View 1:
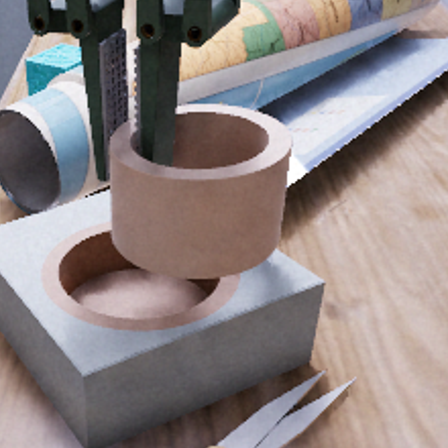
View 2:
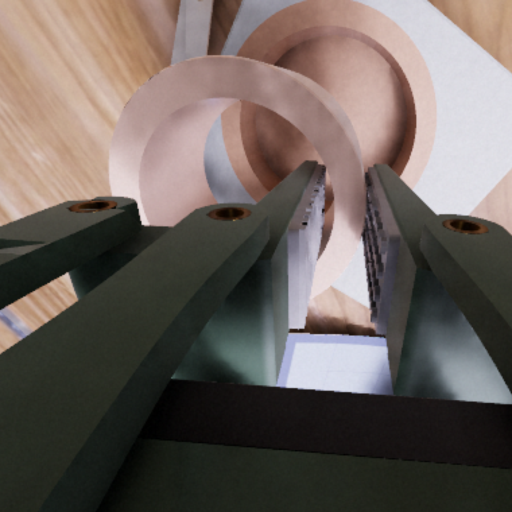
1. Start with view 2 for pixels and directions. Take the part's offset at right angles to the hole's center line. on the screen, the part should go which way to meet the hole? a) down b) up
b
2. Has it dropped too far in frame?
Yes
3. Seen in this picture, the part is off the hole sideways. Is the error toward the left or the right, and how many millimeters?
Toward the left, 22.8 mm
